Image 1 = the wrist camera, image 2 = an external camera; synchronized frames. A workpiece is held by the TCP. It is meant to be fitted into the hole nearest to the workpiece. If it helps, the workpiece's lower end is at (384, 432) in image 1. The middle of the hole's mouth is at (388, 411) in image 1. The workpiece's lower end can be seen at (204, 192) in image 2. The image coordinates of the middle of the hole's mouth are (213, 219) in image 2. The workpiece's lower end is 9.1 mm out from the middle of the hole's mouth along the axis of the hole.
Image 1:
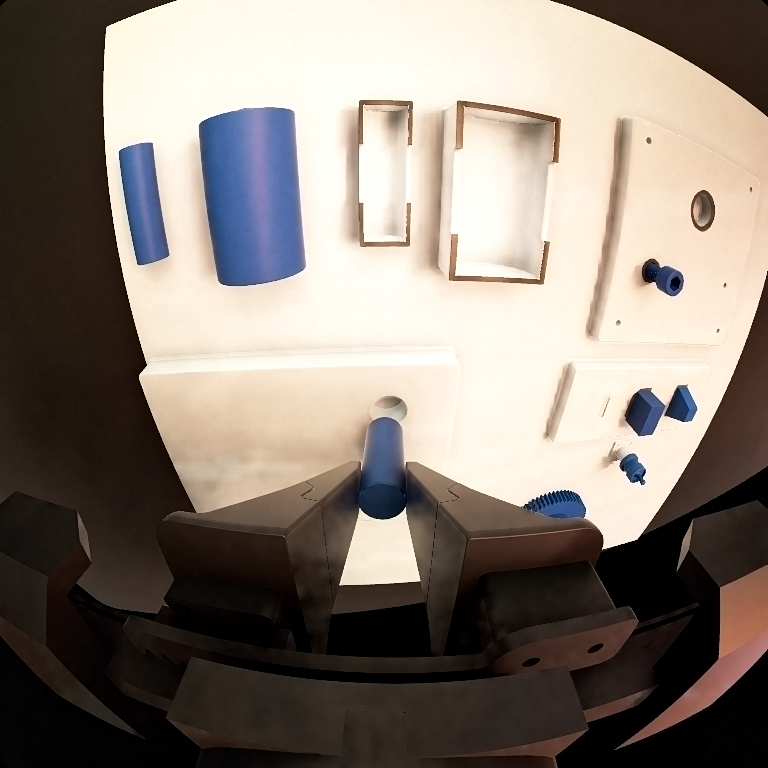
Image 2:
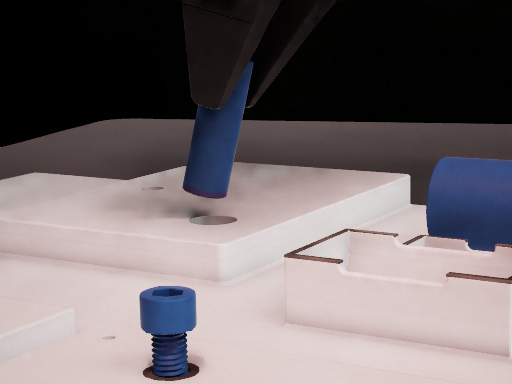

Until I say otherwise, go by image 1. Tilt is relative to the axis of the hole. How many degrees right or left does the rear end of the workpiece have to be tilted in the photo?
3.6° right.

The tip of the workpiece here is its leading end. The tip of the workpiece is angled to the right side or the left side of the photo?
It is angled to the right side.

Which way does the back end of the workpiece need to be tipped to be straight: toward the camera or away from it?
The back end needs to be tipped away from the camera.

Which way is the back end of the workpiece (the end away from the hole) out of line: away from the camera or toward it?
Toward it

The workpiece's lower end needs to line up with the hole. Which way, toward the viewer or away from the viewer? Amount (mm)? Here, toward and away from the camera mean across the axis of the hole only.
5 mm toward

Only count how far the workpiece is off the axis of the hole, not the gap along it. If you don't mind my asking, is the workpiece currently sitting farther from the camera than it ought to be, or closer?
farther
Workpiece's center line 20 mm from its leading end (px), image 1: (383, 456)
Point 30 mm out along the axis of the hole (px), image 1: (394, 456)
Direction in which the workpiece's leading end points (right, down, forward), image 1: [0.02, -0.35, 0.94]
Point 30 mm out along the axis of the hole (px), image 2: (210, 135)
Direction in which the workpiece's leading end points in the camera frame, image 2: [-0.20, 0.96, 0.21]
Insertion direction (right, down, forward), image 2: [0.02, 0.98, 0.18]
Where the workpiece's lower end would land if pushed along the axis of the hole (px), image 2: (205, 217)
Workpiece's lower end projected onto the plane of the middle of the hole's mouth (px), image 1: (383, 420)

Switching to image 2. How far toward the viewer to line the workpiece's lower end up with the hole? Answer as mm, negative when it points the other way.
5

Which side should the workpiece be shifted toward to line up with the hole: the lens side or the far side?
the lens side
